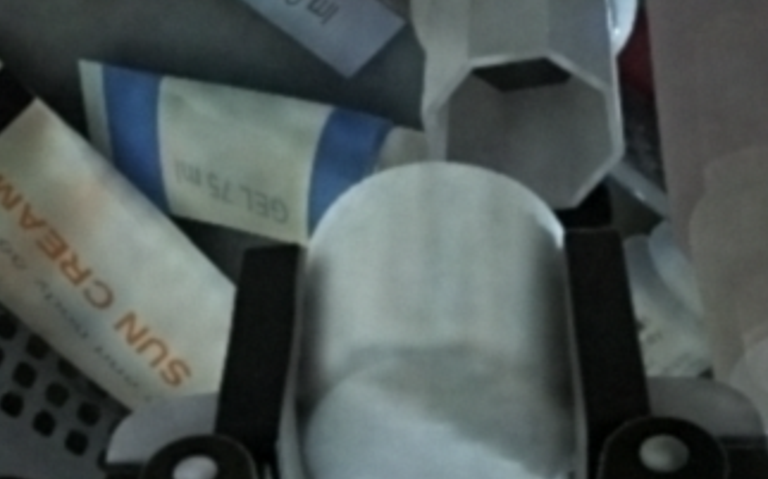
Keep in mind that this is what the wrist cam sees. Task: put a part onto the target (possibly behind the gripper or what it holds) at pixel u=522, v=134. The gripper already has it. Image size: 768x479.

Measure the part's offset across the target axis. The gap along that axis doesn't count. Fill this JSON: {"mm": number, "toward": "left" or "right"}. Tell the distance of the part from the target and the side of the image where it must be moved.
{"mm": 11, "toward": "right"}
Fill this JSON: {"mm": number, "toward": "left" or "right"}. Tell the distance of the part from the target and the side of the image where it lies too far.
{"mm": 11, "toward": "left"}
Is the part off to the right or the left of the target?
It's off to the left.
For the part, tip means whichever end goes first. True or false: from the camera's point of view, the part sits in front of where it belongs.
False
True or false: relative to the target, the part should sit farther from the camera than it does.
False
